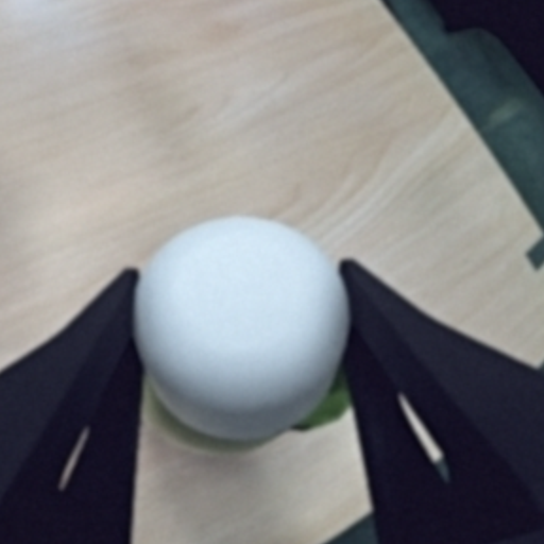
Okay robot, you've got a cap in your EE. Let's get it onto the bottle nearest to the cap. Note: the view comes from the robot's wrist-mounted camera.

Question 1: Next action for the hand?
Tilt the cap's rear end 22 deg toward the bottom of the picture and 7 deg away from the viewer, pivoting on its leading end. Shift the cap 6.2 mm toward the bottom of the picture and 15.9 mm away from the viewer. Then push it straight on.
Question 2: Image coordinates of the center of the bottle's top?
[301, 358]
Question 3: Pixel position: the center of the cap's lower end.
[241, 350]
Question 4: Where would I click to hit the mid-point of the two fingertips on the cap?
[240, 286]
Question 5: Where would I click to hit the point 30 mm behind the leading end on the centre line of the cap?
[241, 284]
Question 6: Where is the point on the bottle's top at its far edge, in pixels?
[365, 335]
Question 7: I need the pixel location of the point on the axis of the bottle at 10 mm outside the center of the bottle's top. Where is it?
[314, 354]
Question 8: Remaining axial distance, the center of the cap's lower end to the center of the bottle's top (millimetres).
8.4 mm
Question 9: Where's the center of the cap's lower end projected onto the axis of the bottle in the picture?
[312, 355]
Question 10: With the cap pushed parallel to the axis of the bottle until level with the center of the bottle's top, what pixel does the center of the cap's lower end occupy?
[233, 353]
